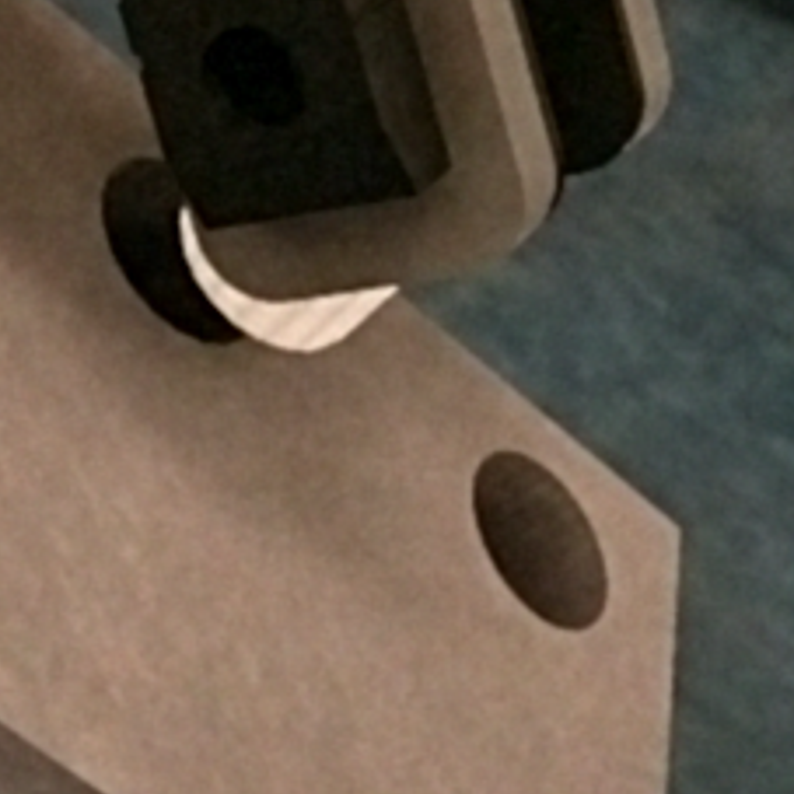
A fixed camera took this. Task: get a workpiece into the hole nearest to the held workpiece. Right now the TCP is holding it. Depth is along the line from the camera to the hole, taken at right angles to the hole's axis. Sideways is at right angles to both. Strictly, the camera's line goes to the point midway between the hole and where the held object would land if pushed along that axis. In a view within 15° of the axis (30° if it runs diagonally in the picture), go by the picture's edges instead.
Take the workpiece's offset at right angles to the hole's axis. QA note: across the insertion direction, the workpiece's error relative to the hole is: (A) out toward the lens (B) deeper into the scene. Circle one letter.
A
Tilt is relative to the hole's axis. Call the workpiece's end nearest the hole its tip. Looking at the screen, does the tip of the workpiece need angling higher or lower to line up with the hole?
Higher
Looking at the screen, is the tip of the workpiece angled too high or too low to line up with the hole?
Too low
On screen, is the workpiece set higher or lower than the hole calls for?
lower
